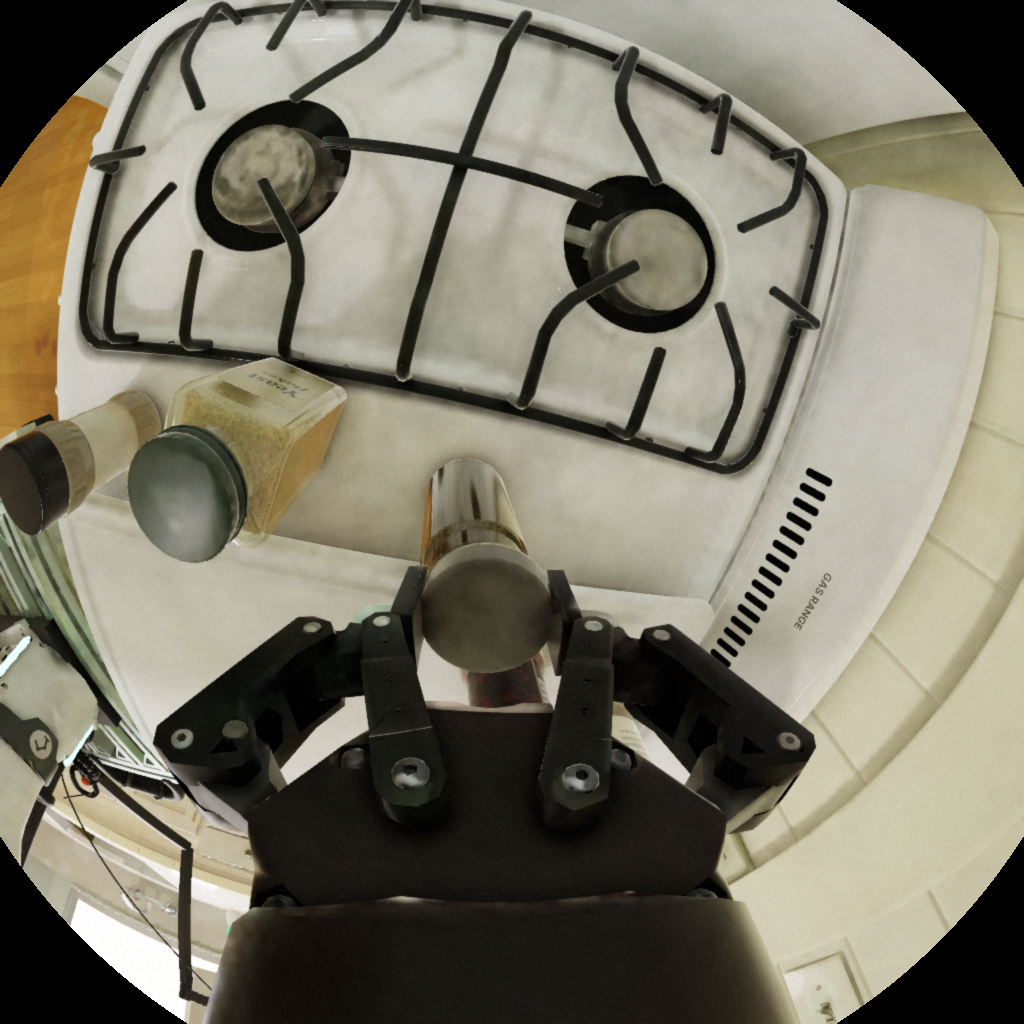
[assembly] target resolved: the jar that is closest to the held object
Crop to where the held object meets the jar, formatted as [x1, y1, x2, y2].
[390, 450, 630, 690]
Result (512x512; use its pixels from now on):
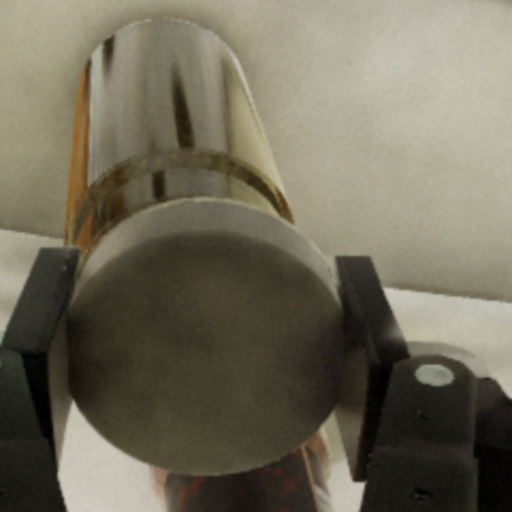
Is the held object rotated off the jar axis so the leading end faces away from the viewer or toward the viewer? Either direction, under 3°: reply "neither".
Away
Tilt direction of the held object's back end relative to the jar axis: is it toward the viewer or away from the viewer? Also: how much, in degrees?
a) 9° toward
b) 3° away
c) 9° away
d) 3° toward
a
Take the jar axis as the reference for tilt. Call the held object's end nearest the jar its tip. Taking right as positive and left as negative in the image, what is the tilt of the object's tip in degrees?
5°
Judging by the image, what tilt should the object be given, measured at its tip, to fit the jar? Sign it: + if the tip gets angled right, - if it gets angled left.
-5°
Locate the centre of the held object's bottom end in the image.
(205, 322)
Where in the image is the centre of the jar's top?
(186, 292)
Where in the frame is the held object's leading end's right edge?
(341, 307)
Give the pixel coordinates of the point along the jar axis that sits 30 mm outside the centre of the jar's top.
(202, 411)
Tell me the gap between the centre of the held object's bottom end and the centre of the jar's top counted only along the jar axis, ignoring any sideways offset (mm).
8.4 mm
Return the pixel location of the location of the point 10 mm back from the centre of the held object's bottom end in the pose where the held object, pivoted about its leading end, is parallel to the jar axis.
(212, 361)
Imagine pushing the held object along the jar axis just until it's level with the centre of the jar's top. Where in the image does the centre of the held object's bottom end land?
(201, 293)
